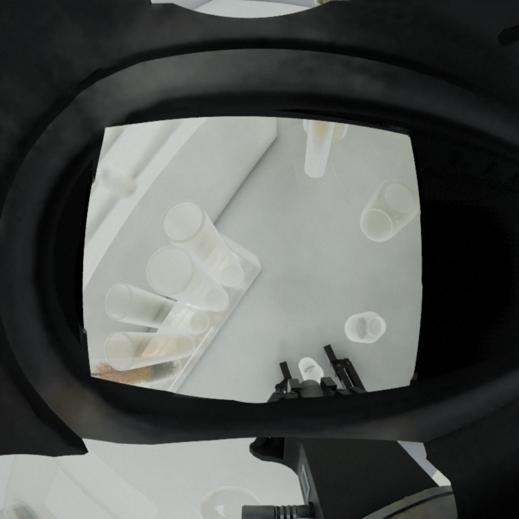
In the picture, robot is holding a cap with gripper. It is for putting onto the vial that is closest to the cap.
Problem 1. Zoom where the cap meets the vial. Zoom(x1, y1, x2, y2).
zoom(260, 340, 360, 440)
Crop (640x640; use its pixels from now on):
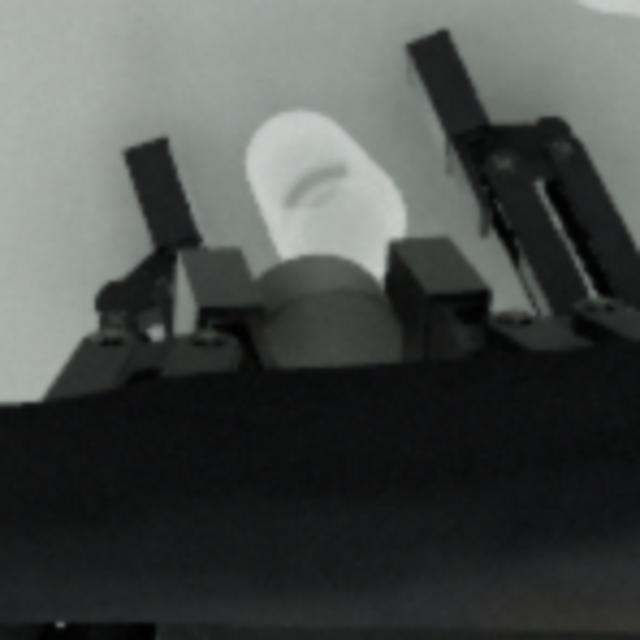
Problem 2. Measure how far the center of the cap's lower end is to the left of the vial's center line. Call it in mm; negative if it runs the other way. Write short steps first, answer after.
Leading end at [308, 321], vial at [349, 238]
Gap along the axis ≈ 27.6 mm
Pushed straight on, it lands at [290, 278]
Its miss has a component of 58.6 px left
Scale that way ≈ 6.94 px/mm
Offset = 58.6 / 6.94 = 8.4 mm
Answer: 8.4
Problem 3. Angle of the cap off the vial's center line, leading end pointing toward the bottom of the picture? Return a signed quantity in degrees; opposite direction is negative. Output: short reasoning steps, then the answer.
Leading end at [308, 321]
10 mm back along its center line: [323, 356]
If it were straight, that would be at [315, 340]
The difference has a component of 16.7 px toward the bottom of the picture
At about 7.67 px/mm, that's 16.7 / 7.67 = 2.2 mm
Its tail end leans asin(2.2 / 10) = 13° that way, so its leading end points toward the top of the picture
Answer: -13
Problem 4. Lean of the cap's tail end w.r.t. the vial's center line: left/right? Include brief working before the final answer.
Leading end at [308, 321]
10 mm back along its center line: [323, 356]
If it were straight, that would be at [315, 340]
The difference has a component of 8.3 px right
At about 8.21 px/mm, that's 8.3 / 8.21 = 1.0 mm
Its tail end leans asin(1.0 / 10) = 6° that way, so its leading end points left
Answer: right
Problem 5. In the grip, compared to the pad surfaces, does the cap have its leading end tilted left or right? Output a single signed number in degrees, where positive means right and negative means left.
0
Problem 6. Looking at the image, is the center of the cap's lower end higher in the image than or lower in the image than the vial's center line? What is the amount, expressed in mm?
5.6 mm lower
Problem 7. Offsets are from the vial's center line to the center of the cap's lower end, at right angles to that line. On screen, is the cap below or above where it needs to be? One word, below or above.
below
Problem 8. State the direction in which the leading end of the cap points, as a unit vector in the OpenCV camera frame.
[-0.01, 0.05, 1.00]
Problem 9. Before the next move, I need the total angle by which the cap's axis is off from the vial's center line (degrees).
14
